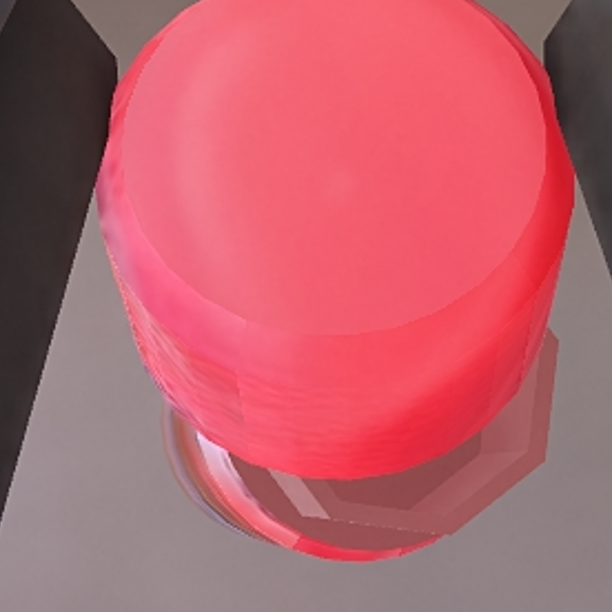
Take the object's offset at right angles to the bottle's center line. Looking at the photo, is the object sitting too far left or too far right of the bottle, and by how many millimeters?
Too far left, 7.4 mm
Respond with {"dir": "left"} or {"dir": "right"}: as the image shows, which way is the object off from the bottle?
{"dir": "left"}
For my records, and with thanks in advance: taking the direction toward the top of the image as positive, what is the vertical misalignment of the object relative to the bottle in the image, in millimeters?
+6.1 mm
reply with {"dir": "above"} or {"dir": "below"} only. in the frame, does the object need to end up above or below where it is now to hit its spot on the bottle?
{"dir": "below"}
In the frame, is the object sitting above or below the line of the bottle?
Above
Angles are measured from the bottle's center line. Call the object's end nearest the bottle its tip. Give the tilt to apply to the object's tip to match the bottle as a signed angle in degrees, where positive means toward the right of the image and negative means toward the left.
-8°
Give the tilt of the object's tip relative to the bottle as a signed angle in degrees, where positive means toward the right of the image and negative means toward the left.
+8°
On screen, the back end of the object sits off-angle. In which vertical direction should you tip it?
Down
